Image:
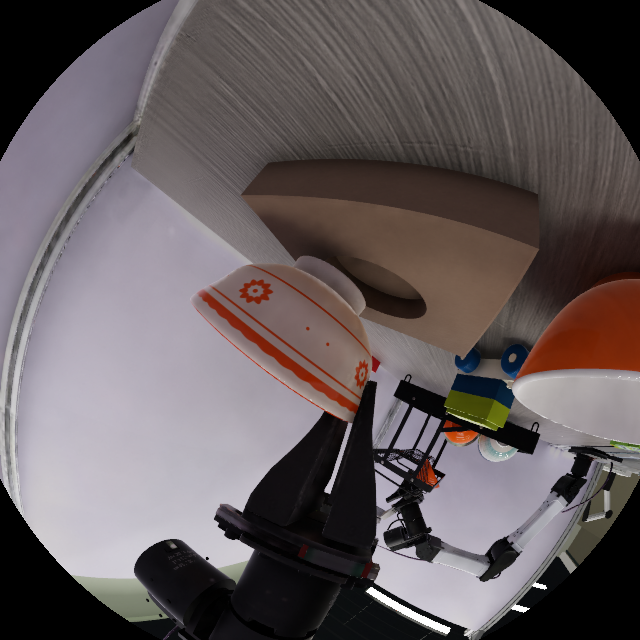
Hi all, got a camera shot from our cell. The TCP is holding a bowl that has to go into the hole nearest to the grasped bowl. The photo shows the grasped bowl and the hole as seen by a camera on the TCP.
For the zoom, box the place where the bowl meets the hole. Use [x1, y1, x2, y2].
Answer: [220, 160, 480, 420]
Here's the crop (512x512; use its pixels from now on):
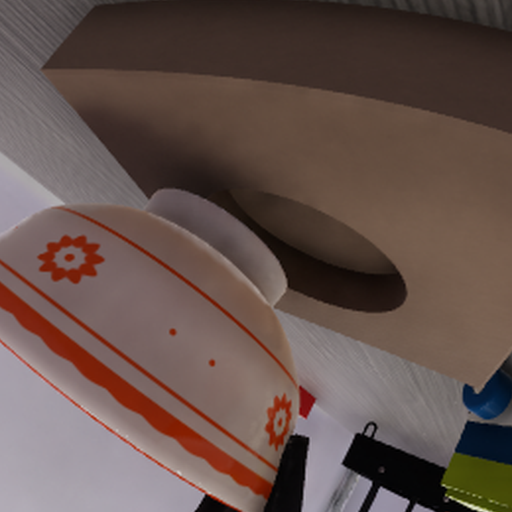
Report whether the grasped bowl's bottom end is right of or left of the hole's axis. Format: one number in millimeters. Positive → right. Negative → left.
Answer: -25.2
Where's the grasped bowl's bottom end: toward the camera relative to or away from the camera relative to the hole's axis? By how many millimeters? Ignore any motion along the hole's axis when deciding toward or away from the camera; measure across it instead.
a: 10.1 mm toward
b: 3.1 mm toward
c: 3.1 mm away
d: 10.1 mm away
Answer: b
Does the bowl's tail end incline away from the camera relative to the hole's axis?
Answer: no
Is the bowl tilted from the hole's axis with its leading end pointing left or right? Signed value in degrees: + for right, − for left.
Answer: 8
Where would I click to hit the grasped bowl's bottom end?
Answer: (219, 243)
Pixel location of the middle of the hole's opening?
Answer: (301, 257)
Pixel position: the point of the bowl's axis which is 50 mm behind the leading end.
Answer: (120, 373)
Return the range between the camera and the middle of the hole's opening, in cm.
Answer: 15.7 cm
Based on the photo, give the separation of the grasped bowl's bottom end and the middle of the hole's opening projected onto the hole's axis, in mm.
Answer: 9.4 mm
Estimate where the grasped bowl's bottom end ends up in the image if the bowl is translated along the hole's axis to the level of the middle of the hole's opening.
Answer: (232, 218)
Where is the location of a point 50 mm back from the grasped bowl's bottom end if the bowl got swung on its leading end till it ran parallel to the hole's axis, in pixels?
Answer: (142, 387)
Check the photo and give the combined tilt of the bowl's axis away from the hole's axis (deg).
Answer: 9°
